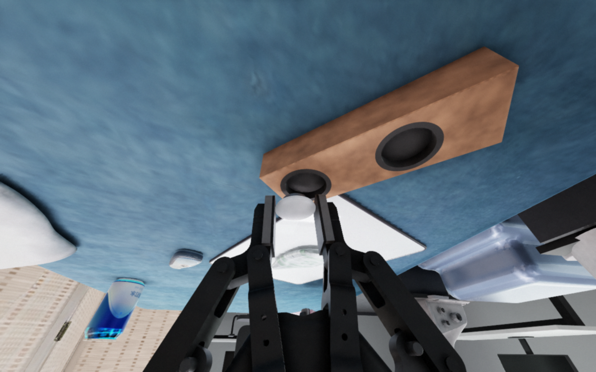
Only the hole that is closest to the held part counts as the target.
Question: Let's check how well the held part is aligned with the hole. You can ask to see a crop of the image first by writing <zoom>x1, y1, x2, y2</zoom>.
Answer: <zoom>220, 130, 330, 240</zoom>
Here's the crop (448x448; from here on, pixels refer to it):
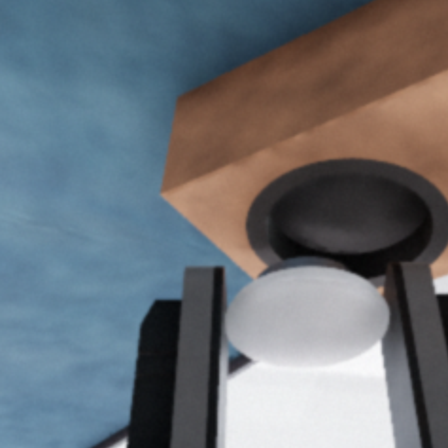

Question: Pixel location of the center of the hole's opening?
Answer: [349, 231]

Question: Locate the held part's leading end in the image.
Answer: [305, 287]

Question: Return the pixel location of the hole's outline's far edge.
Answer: [347, 280]

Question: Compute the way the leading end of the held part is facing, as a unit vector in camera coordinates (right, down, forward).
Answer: [-0.06, -0.78, 0.62]

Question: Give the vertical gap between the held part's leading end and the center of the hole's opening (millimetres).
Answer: 13.8 mm

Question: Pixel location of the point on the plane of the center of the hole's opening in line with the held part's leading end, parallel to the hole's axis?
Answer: [306, 229]

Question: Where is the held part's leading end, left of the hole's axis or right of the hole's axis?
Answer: Left

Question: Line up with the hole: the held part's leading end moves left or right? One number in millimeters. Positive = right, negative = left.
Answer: 8.3

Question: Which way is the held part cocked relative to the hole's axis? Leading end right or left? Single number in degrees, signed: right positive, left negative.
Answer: -4
